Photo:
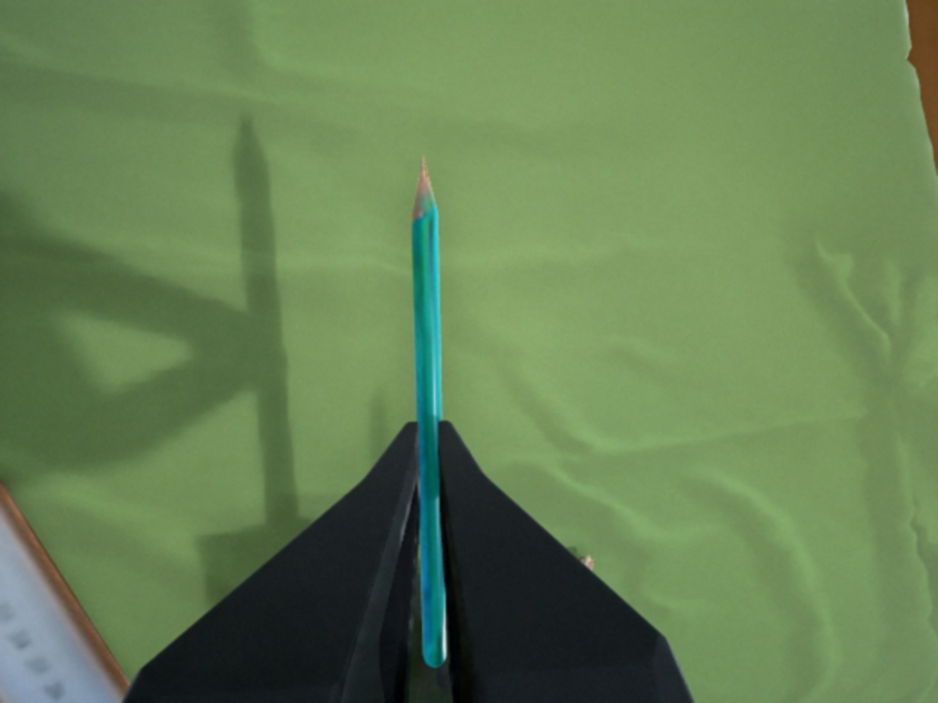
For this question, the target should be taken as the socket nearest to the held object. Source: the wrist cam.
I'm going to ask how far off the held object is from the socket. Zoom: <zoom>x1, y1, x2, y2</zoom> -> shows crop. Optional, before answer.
<zoom>370, 513, 560, 703</zoom>
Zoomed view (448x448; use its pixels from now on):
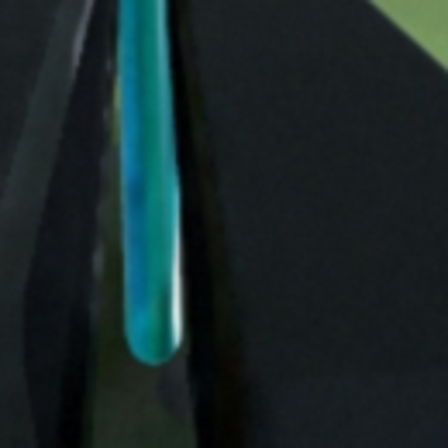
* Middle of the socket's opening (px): [188, 386]
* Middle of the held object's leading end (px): [153, 342]
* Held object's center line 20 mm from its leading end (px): [149, 185]
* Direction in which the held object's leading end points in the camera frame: [0.01, 0.99, 0.12]
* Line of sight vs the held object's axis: 48°
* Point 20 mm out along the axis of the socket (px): [164, 226]
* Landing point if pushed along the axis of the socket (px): [156, 362]

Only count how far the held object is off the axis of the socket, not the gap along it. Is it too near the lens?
No

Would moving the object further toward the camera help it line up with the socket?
Yes

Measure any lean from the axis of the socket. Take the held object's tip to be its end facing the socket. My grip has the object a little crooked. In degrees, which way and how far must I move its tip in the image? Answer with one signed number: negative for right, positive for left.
-6°

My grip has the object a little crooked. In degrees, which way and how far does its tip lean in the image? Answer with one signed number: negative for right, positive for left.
6°

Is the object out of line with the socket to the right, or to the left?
left

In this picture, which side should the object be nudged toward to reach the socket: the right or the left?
It should be nudged toward the right.
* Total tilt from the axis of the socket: 7°
